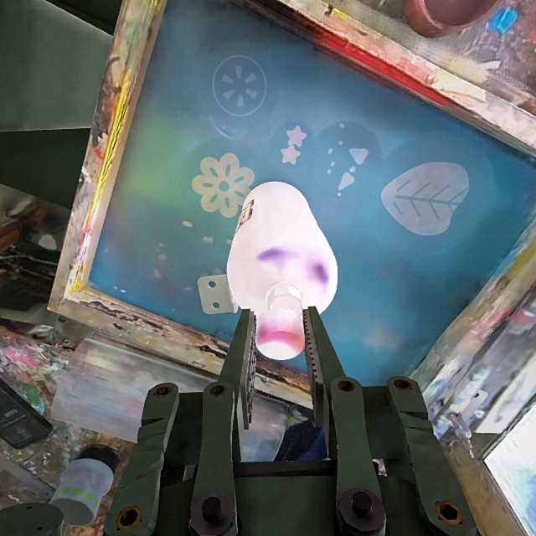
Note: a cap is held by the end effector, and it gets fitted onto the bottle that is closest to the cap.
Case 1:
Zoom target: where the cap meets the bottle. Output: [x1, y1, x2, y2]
[230, 270, 330, 370]
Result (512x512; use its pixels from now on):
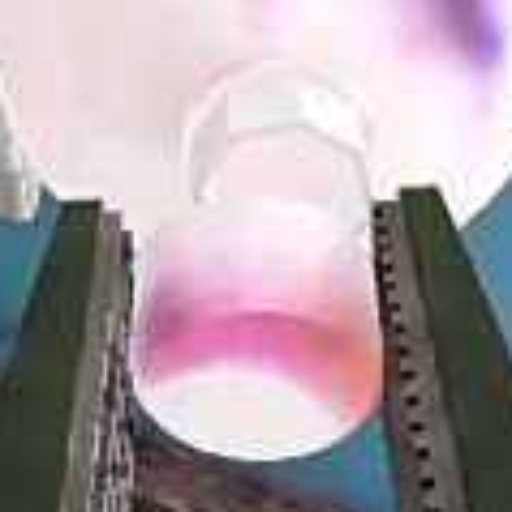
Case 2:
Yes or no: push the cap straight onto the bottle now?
No. Tilt the cap's rear end 14 degrees toward the viewer, pivoting on its leading end. Move the cap 4.0 mm to the right and 3.0 mm toward the viewer. Then push it straight on.
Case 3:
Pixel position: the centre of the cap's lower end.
(253, 281)
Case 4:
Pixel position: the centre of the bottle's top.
(283, 202)
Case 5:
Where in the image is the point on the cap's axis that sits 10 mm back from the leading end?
(256, 347)
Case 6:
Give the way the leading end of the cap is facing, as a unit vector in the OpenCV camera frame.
[0.00, -0.59, 0.80]
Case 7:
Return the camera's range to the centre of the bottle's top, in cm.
21.5 cm
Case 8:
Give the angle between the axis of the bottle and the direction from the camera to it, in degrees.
30 degrees
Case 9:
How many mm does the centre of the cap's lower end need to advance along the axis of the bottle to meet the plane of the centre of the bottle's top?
12.3 mm
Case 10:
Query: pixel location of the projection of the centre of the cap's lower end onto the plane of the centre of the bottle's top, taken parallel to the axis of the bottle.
(251, 226)
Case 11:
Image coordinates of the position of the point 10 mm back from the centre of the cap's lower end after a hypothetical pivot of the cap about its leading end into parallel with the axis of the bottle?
(255, 330)
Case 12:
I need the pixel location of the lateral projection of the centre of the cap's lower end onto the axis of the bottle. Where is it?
(287, 256)
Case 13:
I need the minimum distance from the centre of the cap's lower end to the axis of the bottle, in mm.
5.1 mm
